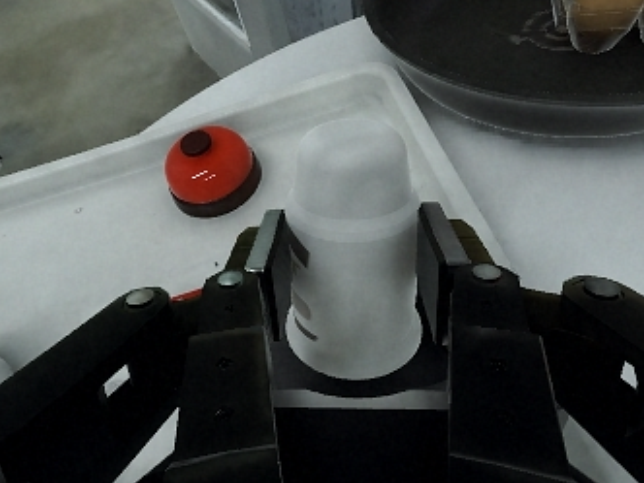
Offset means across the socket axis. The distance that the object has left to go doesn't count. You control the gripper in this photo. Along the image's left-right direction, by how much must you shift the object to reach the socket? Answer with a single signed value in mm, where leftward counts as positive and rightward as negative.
-17 mm
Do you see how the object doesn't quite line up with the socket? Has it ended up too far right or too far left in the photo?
It's ended up too far left.
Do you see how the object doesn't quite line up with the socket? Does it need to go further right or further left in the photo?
It needs to go further right.
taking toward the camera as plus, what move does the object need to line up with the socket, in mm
-10 mm
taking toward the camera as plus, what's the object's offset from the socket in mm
+10 mm
